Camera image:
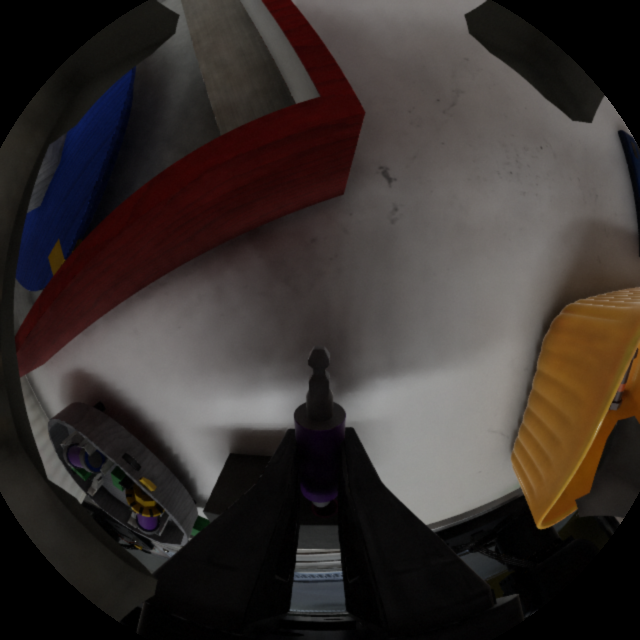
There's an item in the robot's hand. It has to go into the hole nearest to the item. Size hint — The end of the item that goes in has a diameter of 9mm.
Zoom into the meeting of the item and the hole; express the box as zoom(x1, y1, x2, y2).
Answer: zoom(270, 440, 370, 540)
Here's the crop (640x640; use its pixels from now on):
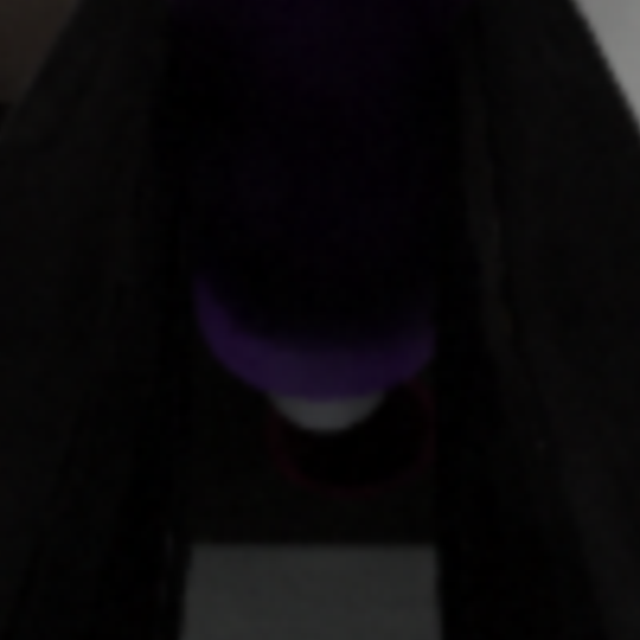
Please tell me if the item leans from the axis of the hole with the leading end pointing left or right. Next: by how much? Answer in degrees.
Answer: Left, 3°
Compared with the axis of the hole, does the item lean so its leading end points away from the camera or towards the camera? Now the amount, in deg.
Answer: Away, 1°
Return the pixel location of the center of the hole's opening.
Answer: (354, 427)
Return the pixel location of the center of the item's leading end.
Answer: (326, 400)
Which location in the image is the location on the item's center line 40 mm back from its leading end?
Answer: (322, 59)
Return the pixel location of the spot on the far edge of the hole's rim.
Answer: (346, 370)
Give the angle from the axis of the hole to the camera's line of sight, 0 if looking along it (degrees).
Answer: 32°
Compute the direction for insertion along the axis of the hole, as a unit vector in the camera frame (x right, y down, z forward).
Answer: [0.07, 0.96, 0.26]
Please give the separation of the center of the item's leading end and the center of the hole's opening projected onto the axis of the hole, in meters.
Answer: 0.0046 m
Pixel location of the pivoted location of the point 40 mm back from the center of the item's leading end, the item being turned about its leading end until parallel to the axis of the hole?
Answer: (282, 52)
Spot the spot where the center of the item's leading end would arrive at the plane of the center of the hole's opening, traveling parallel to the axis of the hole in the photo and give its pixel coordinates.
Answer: (330, 429)
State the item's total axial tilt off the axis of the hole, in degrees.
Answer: 4°
